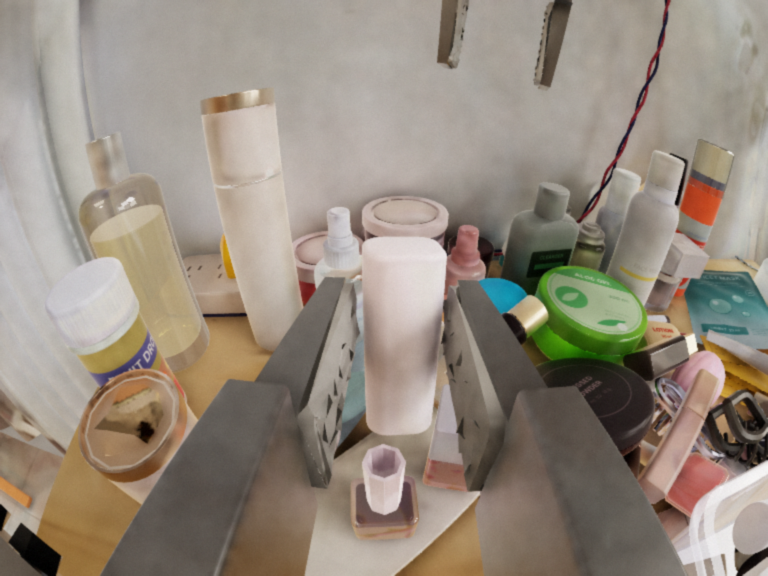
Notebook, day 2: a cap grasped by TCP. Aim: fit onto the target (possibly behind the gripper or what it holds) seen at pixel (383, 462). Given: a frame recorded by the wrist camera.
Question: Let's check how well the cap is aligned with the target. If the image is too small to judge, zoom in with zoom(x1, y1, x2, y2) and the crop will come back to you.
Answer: zoom(260, 200, 600, 540)
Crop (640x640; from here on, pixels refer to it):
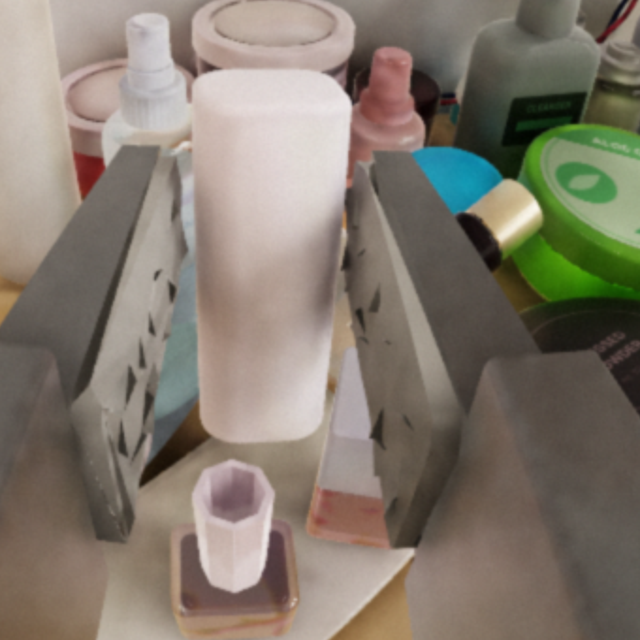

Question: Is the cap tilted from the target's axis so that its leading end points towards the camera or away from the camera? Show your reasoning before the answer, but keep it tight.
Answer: Leading end at (259, 401)
30 mm back along its center line: (266, 201)
If it were straight, that would be at (266, 239)
The difference has a component of 43.6 px away from the camera
At about 6.06 px/mm, that's 43.6 / 6.06 = 7.2 mm
Its back end leans asin(7.2 / 30) = 14° that way, so its leading end points towards the camera
Final answer: Towards

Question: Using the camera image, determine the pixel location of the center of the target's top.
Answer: (233, 494)

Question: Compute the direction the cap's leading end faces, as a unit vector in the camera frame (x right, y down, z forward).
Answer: [0.00, 0.93, 0.37]

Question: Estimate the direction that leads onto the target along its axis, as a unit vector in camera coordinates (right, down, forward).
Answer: [0.00, 0.81, 0.58]

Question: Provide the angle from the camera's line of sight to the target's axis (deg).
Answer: 25°

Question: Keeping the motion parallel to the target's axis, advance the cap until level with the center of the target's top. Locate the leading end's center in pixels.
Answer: (254, 495)

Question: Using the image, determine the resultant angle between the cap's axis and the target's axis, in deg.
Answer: 14°
